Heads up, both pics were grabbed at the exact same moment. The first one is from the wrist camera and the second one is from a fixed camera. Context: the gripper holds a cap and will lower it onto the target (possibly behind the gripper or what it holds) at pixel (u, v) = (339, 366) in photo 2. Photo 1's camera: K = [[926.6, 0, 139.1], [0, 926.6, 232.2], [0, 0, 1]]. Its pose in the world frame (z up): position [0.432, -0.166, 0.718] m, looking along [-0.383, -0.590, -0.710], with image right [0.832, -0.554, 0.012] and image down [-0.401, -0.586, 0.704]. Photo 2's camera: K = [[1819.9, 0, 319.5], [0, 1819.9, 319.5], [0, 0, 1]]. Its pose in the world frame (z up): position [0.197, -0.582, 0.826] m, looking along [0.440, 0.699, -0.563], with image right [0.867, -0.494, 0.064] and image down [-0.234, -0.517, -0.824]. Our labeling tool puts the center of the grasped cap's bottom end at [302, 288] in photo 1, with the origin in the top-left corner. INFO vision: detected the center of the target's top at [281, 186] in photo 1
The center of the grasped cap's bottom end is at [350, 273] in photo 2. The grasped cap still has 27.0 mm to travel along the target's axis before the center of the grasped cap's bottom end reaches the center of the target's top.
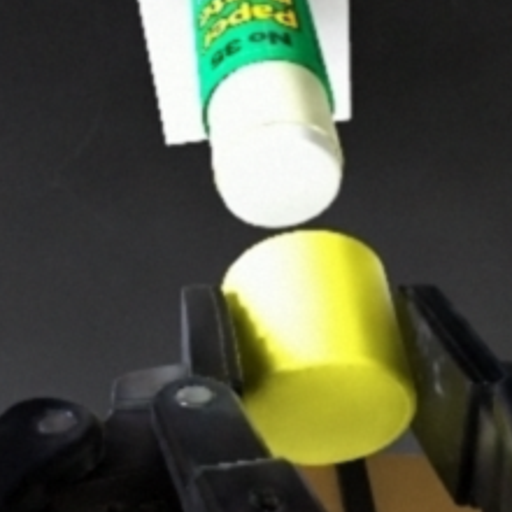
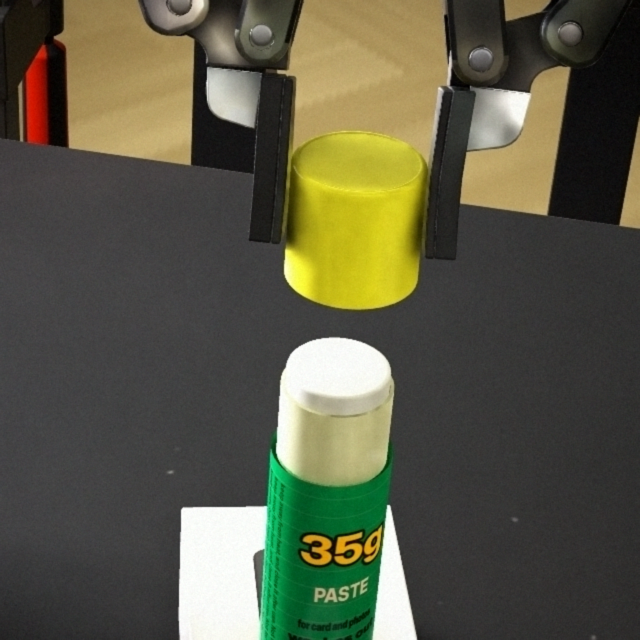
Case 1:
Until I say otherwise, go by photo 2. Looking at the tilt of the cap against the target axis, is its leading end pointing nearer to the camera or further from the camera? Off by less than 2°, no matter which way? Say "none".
none
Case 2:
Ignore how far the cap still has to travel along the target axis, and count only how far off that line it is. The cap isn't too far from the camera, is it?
No, it isn't.
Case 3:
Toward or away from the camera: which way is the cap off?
Toward the camera
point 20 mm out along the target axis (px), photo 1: [294, 256]
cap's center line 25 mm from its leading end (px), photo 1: [322, 397]
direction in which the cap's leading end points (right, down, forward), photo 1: [0.00, -0.69, 0.73]
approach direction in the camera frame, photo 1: [-0.01, -0.70, 0.71]
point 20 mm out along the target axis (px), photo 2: [345, 295]
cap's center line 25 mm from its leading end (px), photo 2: [358, 176]
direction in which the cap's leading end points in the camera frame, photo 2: [-0.06, 0.84, 0.54]
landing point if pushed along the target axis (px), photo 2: [342, 370]
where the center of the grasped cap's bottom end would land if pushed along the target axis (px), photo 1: [284, 191]
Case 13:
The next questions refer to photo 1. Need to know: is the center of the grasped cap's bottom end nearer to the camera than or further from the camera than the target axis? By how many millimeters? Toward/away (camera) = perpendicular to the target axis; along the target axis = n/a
further, 2 mm
